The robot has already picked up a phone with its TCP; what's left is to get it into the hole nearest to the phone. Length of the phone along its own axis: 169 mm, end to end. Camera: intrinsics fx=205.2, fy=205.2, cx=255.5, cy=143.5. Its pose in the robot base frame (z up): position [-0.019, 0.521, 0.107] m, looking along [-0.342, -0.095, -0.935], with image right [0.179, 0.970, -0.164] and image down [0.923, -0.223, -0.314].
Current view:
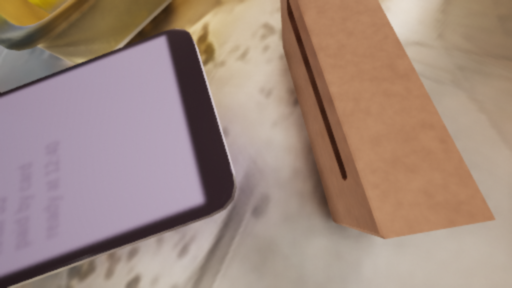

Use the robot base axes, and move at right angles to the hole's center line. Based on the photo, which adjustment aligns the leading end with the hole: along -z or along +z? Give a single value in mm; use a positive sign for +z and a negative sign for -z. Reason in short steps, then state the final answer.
Move toward the bottom of the picture ≈ 0.8 mm, along [0.83, 0.00, -0.56]
Move to the far side ≈ 6.0 mm, along [-0.56, 0.00, -0.83]
z: 0.8 × -0.56 + 6.0 × -0.83 = -5.4 mm
Answer: -5.4
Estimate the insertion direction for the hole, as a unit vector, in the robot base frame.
[0.00, 1.00, 0.00]
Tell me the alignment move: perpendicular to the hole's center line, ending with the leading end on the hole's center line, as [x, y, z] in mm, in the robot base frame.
[-2.8, 0.0, -5.4]
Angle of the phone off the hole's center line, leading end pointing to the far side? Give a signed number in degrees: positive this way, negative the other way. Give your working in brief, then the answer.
Leading end at (212, 100)
50 mm back along its center line: (81, 149)
If it were straight, that would be at (85, 132)
The difference has a component of 12.3 px to the near side
At about 2.41 px/mm, that's 12.3 / 2.41 = 5.1 mm
Its back end leans asin(5.1 / 50) = 6° that way, so its leading end points to the far side
Answer: 6
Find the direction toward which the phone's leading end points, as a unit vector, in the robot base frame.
[-0.14, 0.99, -0.03]
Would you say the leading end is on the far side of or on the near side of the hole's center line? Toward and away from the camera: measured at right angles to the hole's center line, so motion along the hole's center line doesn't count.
near side
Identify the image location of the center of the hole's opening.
(310, 77)
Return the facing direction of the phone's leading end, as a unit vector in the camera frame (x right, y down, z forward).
[0.94, -0.34, -0.02]
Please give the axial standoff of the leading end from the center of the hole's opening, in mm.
35.8 mm
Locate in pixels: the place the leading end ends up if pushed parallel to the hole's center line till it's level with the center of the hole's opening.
(314, 74)
